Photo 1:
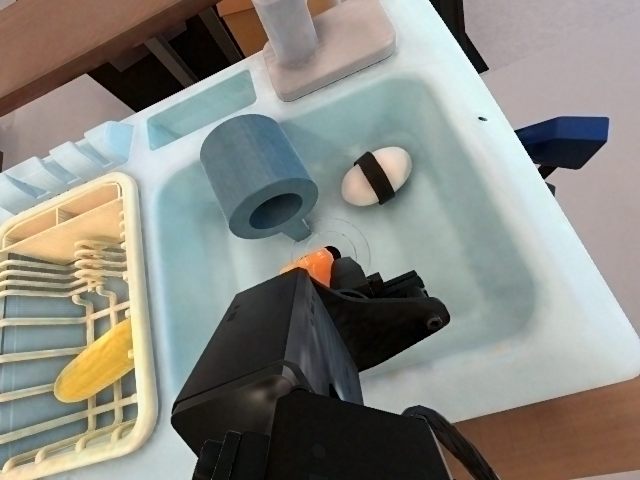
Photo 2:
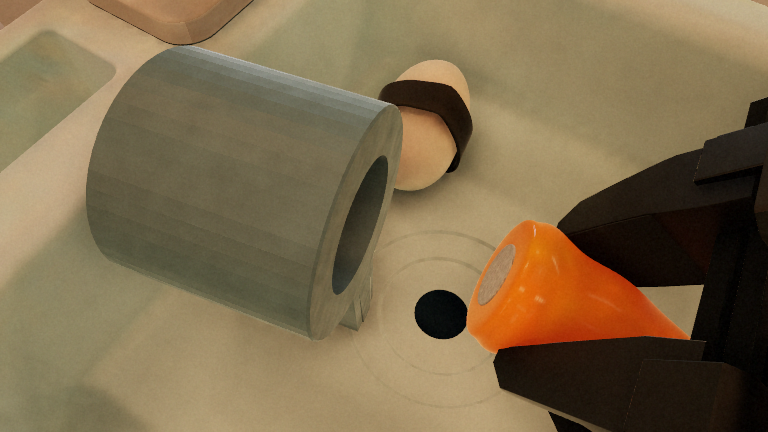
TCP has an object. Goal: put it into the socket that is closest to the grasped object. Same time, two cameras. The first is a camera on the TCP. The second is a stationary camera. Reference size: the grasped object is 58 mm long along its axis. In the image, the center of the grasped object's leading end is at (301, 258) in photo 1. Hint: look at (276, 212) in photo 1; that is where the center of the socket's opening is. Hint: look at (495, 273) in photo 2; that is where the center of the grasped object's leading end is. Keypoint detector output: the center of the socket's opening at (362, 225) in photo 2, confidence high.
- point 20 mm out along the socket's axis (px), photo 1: (290, 239)
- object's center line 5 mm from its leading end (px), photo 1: (306, 266)
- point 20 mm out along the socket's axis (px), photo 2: (441, 252)
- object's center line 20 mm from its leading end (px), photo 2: (569, 314)
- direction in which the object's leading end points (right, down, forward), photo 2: [-0.88, -0.48, -0.04]
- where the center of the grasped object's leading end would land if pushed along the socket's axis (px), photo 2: (362, 228)
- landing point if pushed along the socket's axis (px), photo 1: (278, 213)
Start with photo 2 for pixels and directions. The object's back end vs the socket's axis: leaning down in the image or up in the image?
down
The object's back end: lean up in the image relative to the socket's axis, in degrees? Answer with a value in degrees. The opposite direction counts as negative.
-10
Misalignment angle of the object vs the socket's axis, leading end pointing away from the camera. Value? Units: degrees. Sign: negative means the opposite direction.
-13
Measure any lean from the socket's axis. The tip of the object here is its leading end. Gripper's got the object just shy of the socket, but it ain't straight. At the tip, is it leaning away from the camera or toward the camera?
Toward
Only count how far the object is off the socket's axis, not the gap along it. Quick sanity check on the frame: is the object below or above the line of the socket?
Below
